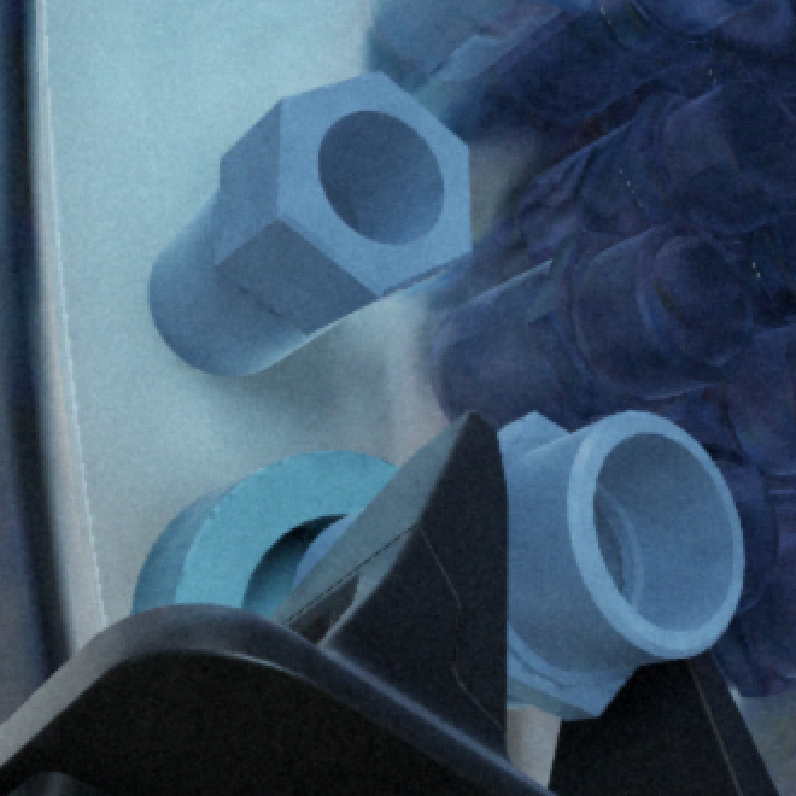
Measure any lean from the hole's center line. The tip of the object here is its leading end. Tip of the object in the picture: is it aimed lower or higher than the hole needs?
lower
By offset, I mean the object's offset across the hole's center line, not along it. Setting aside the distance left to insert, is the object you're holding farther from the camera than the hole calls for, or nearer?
Farther
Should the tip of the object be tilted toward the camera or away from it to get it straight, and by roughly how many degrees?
Away from the camera, 3°
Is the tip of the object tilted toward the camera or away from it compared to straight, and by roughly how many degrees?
Toward the camera, 3°
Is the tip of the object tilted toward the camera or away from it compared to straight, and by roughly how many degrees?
Toward the camera, 3°
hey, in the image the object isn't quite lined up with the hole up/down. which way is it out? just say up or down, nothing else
up
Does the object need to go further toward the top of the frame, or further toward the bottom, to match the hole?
Further toward the bottom
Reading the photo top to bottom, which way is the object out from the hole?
Toward the top
